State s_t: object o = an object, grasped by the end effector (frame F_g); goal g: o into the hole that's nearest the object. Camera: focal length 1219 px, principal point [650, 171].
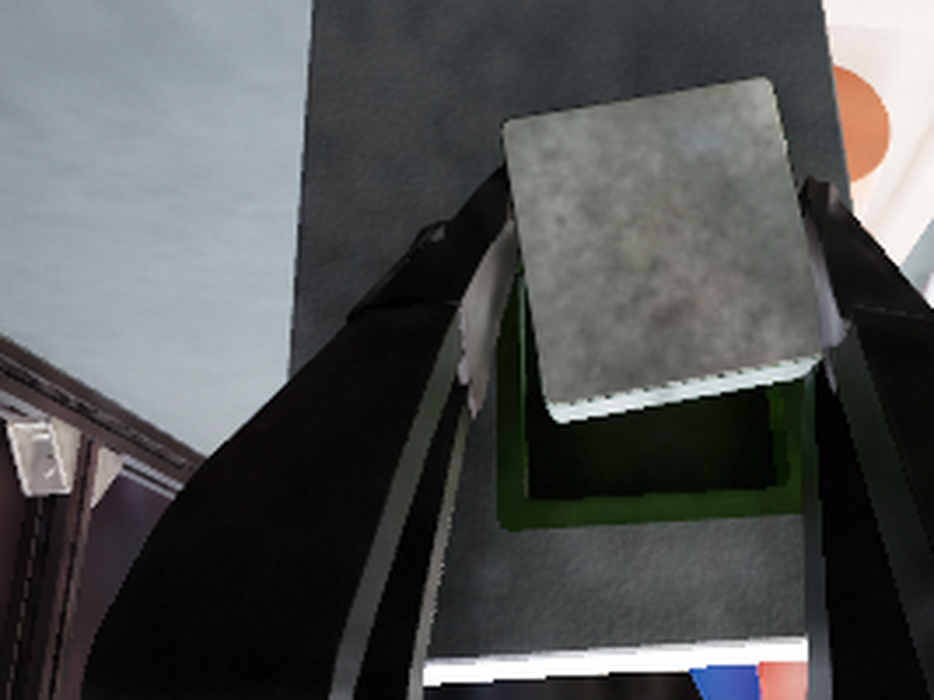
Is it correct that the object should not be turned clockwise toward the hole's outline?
No

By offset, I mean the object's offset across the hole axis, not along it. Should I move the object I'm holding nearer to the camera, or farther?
I should move it nearer.

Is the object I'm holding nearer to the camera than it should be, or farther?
It's farther than it should be.

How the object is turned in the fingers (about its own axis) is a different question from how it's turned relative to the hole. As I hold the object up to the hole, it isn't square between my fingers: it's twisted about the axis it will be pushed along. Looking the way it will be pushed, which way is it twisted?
Counterclockwise

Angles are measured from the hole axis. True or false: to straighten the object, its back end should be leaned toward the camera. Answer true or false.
false

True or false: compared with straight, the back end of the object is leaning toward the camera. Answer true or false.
true

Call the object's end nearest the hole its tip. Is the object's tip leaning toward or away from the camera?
It's leaning away from the camera.
